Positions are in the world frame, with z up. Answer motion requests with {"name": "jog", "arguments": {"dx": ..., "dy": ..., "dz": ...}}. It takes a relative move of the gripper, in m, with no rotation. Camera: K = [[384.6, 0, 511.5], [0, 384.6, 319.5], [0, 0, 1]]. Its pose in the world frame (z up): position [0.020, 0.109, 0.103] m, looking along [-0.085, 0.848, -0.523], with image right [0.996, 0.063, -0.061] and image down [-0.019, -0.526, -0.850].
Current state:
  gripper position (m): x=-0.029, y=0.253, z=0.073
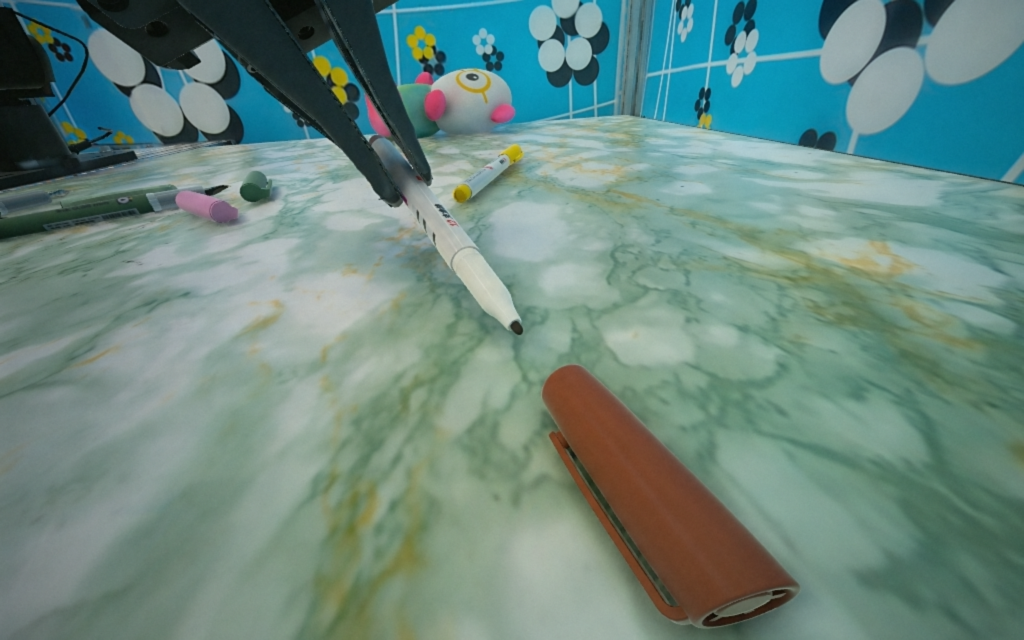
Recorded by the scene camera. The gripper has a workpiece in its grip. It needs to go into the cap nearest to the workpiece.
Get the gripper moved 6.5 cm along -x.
{"name": "jog", "arguments": {"dx": -0.065, "dy": 0.000, "dz": 0.000}}
